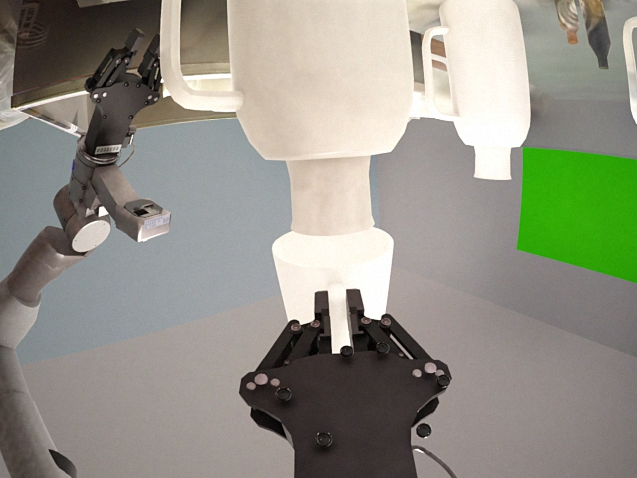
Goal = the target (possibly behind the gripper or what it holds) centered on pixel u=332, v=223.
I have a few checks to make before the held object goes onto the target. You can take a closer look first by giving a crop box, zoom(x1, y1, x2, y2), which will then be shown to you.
zoom(250, 190, 430, 370)
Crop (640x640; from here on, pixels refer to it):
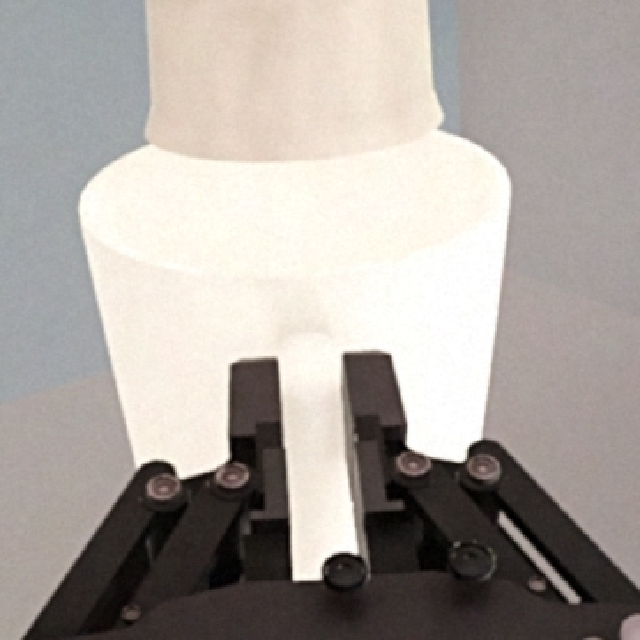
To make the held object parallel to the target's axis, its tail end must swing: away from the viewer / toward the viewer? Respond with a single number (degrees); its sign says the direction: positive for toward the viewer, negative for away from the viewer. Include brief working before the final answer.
Leading end at (293, 182)
50 mm back along its center line: (304, 384)
If it were straight, that would be at (305, 391)
The difference has a component of 6.8 px away from the viewer
At about 2.05 px/mm, that's 6.8 / 2.05 = 3.3 mm
Its tail end leans asin(3.3 / 50) = 4° that way, so its leading end points toward the viewer
Answer: 4
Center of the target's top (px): (293, 120)
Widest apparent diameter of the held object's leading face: 429 px
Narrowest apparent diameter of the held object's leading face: 159 px
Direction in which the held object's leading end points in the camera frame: [-0.07, -0.93, -0.35]
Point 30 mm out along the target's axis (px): (301, 255)
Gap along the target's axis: 13.7 mm
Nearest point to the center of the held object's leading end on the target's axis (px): (297, 183)
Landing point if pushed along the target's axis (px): (289, 119)
